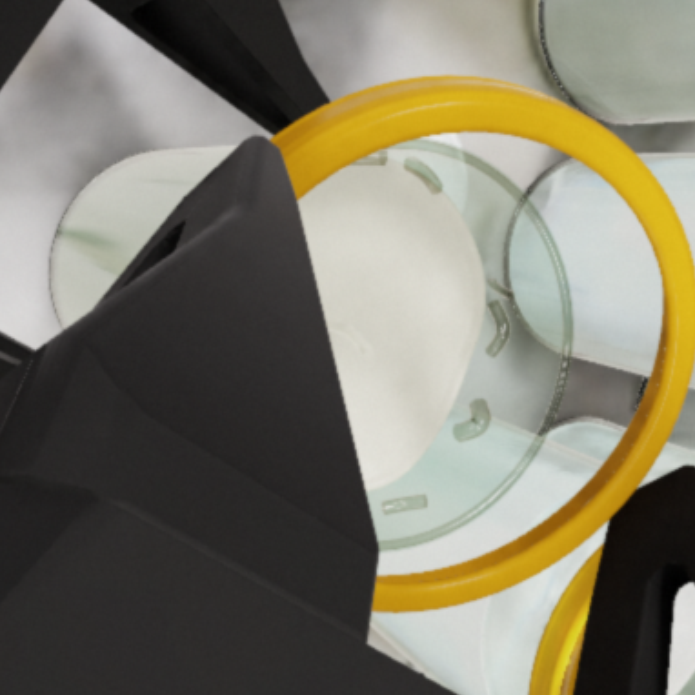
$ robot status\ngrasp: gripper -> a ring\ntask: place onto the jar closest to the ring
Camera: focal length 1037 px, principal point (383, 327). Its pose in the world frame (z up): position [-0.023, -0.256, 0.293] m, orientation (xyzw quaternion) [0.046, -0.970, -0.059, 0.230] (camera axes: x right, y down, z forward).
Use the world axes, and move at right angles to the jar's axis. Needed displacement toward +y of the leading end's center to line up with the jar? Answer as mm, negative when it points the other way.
3.2
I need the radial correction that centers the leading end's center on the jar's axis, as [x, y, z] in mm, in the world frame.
[-9.5, 3.2, 0.0]
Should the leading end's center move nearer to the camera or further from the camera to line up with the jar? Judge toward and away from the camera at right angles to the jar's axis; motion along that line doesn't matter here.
Further
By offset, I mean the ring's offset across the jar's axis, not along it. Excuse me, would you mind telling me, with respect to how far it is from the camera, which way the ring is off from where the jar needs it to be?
Too near the camera
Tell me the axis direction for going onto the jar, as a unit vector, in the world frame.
[0.00, 0.00, -1.00]
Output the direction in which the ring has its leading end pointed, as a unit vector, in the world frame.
[-0.12, -0.24, -0.96]
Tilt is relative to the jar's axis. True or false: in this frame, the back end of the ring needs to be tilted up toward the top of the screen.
True
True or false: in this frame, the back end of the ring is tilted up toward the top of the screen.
False
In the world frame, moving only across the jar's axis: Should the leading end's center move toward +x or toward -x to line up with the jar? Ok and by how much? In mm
-x, 9.5 mm
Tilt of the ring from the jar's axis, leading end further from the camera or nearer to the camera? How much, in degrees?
Further, 4°
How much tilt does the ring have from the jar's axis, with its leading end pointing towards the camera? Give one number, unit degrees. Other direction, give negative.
-4
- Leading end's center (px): (430, 352)
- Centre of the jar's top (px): (403, 350)
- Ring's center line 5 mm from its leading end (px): (443, 366)
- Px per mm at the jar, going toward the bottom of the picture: 6.0
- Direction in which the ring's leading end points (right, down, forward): [-0.29, -0.36, 0.89]
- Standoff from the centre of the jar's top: 25.6 mm
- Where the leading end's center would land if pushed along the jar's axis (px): (354, 327)
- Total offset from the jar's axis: 10.0 mm
